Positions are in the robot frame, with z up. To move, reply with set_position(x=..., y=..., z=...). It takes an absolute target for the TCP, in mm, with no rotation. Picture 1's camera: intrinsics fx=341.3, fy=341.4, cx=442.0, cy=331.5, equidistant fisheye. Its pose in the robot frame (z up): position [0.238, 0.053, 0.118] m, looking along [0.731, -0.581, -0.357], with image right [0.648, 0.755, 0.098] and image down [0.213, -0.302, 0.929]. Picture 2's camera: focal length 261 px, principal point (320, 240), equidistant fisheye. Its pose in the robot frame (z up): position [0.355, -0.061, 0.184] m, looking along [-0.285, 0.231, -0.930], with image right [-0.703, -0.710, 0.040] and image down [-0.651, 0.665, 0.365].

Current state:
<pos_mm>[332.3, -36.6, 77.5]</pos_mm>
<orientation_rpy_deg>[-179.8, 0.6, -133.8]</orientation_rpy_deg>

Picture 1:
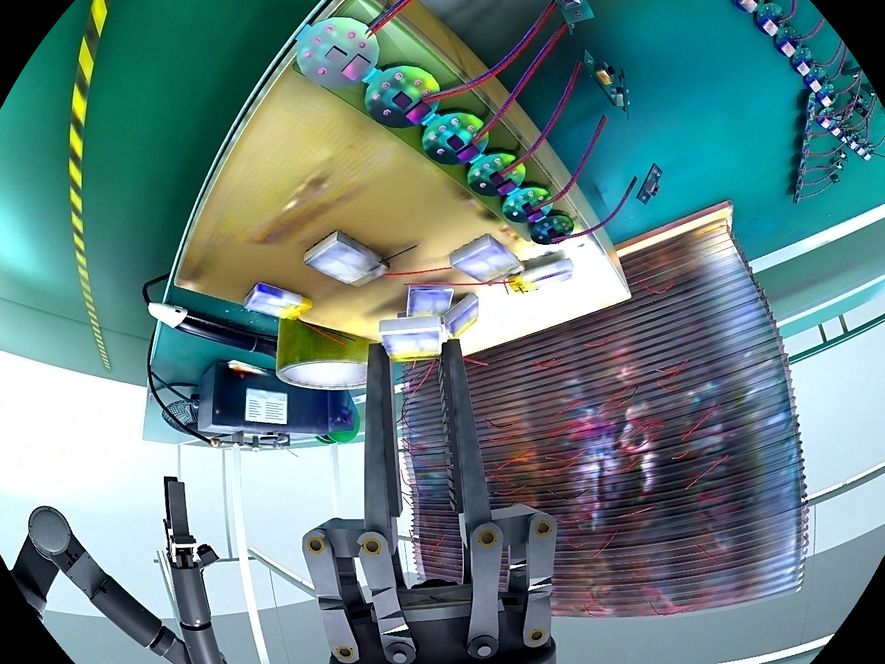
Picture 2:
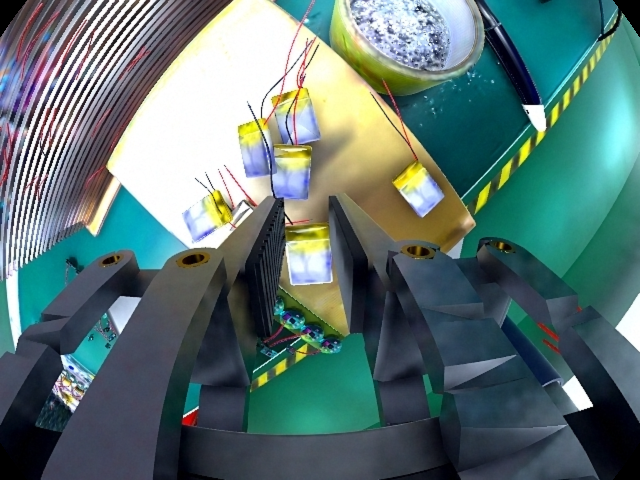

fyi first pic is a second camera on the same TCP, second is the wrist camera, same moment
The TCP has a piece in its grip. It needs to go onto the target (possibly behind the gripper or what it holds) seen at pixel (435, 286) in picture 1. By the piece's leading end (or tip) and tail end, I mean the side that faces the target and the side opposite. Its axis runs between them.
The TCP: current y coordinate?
-36.6

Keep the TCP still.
set_position(x=332.3, y=-36.6, z=77.5)
